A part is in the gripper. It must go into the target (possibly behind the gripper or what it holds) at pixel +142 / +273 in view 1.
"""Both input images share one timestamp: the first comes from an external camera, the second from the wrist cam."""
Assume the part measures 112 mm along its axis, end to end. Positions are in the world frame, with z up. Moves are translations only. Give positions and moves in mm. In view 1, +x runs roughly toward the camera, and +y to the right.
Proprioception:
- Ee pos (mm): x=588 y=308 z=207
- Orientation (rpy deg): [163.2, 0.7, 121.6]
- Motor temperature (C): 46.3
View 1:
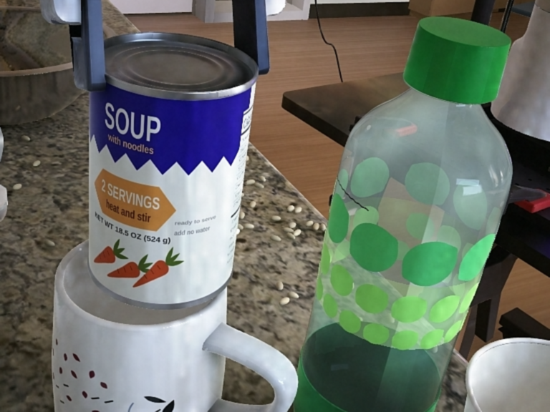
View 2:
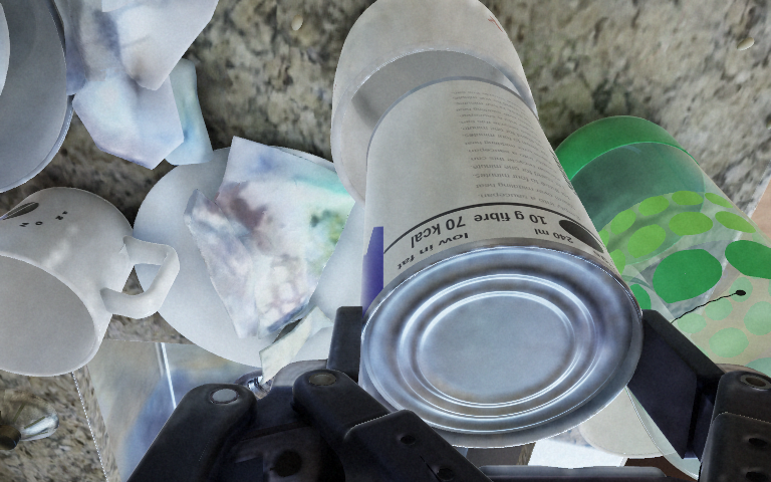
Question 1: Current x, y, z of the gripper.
x=588 y=308 z=207
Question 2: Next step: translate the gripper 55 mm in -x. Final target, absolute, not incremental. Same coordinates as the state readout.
x=533 y=308 z=207
